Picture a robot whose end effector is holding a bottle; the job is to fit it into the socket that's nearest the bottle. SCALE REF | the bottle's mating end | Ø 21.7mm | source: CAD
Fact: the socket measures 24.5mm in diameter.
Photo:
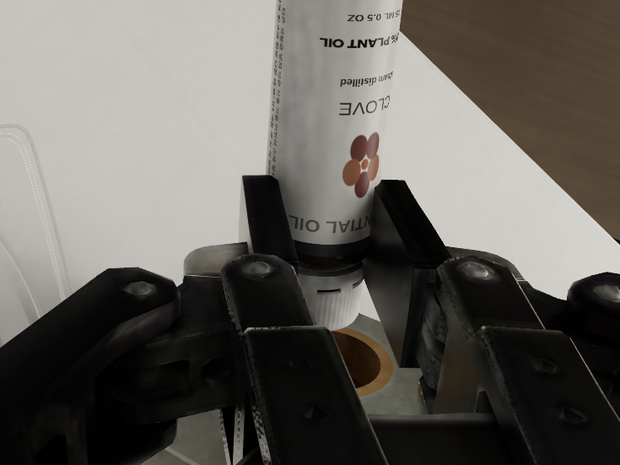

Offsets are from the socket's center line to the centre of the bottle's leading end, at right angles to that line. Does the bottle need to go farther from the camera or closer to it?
Farther from the camera, by 8 mm.

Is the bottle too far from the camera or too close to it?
Too close to the camera, by 8 mm.

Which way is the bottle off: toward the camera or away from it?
Toward the camera, 8 mm.

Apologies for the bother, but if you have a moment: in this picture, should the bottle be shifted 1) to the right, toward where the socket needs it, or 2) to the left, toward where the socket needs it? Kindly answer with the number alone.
1
